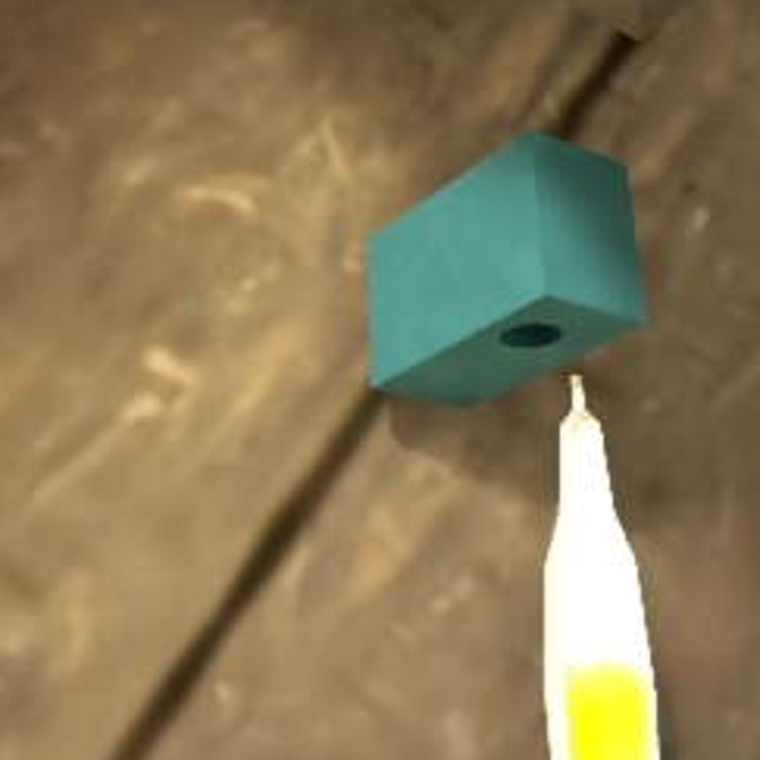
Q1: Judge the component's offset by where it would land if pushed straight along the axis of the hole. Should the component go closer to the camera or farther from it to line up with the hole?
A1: Closer
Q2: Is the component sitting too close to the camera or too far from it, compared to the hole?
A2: Too far
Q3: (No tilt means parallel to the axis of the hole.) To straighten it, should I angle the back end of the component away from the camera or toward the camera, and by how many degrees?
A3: Toward the camera, 6 degrees
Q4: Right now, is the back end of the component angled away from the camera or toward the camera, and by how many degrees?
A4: Away from the camera, 6 degrees
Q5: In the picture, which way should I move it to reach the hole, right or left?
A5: left
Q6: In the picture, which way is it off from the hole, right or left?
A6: right
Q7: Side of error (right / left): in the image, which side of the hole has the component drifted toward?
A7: Right
